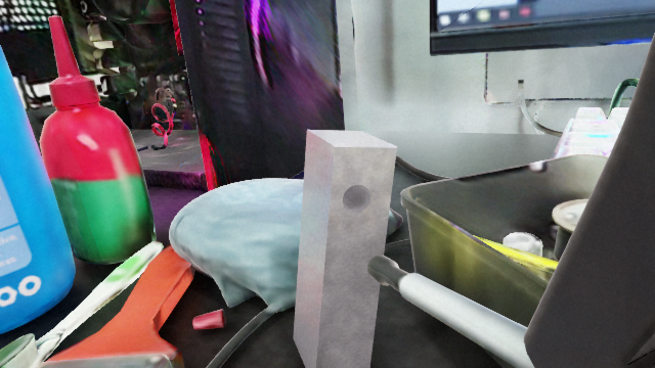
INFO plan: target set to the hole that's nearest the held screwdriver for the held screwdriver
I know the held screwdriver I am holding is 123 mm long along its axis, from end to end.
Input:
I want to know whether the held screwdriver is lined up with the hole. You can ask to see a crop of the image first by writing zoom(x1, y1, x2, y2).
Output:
zoom(260, 138, 490, 368)
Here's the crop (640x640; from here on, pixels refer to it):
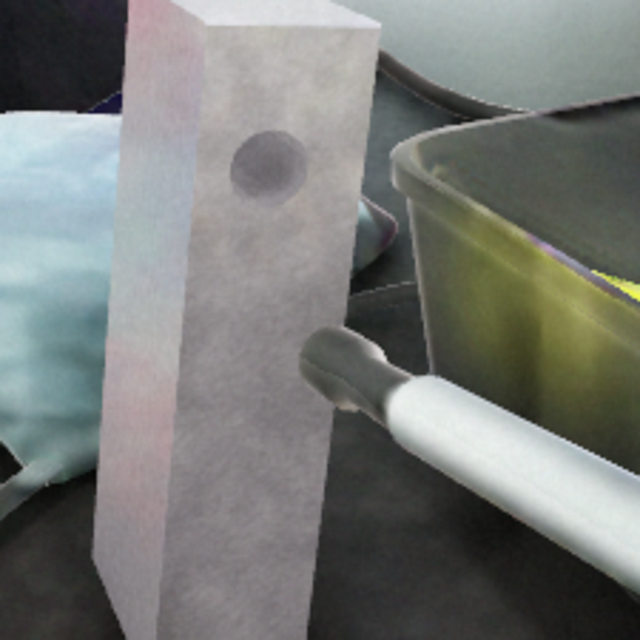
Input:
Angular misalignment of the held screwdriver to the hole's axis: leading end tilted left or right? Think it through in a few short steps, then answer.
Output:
Leading end at (327, 357)
30 mm back along its center line: (566, 493)
If it were straight, that would be at (531, 574)
The difference has a component of 34.3 px right
At about 14.15 px/mm, that's 34.3 / 14.15 = 2.4 mm
Its back end leans asin(2.4 / 30) = 5° that way, so its leading end points left
Answer: Left
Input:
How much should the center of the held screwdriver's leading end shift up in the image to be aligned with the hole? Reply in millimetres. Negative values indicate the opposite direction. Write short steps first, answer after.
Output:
Leading end at (327, 357), hole at (269, 169)
Gap along the axis ≈ 25.0 mm
Pushed straight in, it lands at (224, 249)
Its miss has a component of 74.0 px down in the image
Scale that way ≈ 9.13 px/mm
Offset = 74.0 / 9.13 = 8.1 mm
Answer: +8.1
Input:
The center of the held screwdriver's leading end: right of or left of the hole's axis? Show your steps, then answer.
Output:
Leading end at (327, 357), hole at (269, 169)
Gap along the axis ≈ 25.0 mm
Pushed straight in, it lands at (224, 249)
Its miss has a component of 43.9 px left
Scale that way ≈ 9.17 px/mm
Offset = 43.9 / 9.17 = 4.8 mm
Answer: Left
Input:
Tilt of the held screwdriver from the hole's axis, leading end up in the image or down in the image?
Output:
Down
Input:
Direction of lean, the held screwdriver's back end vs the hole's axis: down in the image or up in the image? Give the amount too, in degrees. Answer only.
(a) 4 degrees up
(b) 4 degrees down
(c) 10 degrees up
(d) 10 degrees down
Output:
c
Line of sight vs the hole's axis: 29 degrees
